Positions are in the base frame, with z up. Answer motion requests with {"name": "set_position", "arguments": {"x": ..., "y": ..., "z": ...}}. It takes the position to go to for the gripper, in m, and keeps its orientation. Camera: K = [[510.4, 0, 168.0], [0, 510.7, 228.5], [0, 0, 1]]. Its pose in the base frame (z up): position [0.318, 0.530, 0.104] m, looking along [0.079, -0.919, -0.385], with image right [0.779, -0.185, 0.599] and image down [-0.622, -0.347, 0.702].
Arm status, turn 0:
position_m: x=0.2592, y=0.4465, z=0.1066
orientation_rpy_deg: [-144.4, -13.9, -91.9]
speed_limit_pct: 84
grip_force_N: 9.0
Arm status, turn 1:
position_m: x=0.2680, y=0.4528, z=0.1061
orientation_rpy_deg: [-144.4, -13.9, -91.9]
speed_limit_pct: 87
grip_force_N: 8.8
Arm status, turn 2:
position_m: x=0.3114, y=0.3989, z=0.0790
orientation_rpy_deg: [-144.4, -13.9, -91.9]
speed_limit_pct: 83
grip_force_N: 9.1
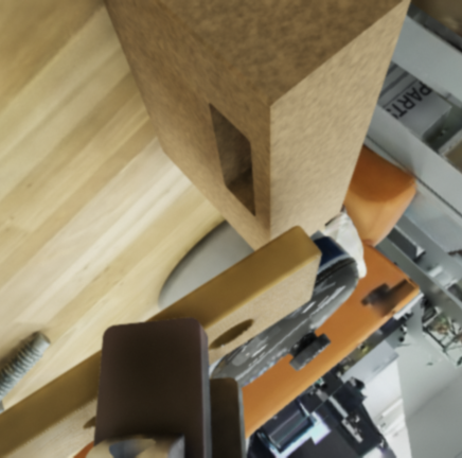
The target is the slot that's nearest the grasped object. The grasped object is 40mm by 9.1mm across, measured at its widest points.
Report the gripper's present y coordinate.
0.3989 m
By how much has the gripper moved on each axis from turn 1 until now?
x=0.0434, y=-0.0539, z=-0.0271
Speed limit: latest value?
83%
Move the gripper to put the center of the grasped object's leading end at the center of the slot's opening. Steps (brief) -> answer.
Now at x=0.3114, y=0.3989, z=0.0790
Move by x=0.0018, y=0.0105, z=-0.0296
x: 0.3114 + 0.0018 = 0.3132
y: 0.3989 + 0.0105 = 0.4094
z: 0.0790 - 0.0296 = 0.0494
Answer: {"name": "set_position", "arguments": {"x": 0.3132, "y": 0.4094, "z": 0.0494}}
